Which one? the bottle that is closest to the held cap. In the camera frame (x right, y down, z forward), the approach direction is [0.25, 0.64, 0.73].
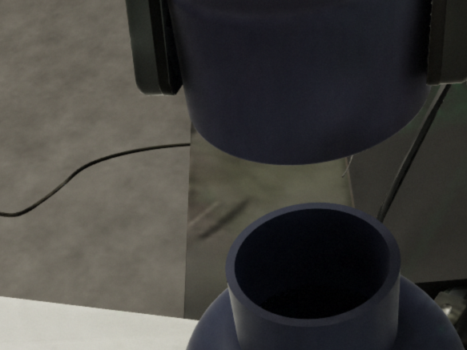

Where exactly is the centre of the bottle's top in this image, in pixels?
(310,260)

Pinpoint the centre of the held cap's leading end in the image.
(304,90)

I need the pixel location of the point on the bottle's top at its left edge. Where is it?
(224,267)

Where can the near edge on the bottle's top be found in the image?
(314,327)

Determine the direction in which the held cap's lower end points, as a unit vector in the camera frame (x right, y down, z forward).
[0.25, 0.63, 0.73]

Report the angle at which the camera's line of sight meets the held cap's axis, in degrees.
54°

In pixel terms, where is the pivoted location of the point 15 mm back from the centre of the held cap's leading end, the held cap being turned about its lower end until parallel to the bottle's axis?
(299,15)

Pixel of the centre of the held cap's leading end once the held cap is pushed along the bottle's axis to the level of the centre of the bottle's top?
(314,247)

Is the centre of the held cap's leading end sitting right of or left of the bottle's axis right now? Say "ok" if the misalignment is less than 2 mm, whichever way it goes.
ok

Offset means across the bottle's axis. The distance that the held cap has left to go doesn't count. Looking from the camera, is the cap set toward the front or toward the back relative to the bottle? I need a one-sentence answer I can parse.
It is set toward the back.
